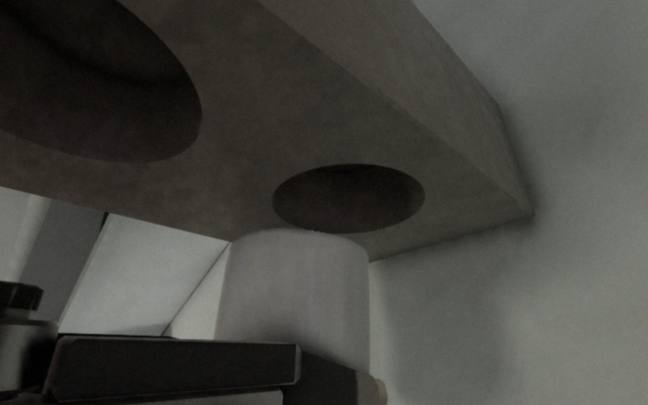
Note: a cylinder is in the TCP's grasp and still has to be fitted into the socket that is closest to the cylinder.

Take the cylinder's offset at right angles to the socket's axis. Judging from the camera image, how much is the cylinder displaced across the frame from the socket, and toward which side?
12.9 mm toward the left
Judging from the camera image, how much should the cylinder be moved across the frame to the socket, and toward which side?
12.9 mm toward the right
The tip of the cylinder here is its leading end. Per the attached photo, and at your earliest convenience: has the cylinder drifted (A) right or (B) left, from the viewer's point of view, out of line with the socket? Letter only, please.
B
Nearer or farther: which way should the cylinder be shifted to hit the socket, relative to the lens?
Nearer
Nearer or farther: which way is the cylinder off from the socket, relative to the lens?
Farther
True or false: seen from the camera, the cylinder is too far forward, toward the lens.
False
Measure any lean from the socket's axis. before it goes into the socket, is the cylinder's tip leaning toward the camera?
yes
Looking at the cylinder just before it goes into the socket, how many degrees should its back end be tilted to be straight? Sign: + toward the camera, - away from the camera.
+2°
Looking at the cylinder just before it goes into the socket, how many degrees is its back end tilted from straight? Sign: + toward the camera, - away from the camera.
-2°
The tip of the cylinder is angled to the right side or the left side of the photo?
It is angled to the right side.
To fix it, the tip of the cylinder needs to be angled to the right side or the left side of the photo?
It needs to be angled to the left side.
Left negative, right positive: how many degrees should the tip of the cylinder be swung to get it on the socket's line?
-3°
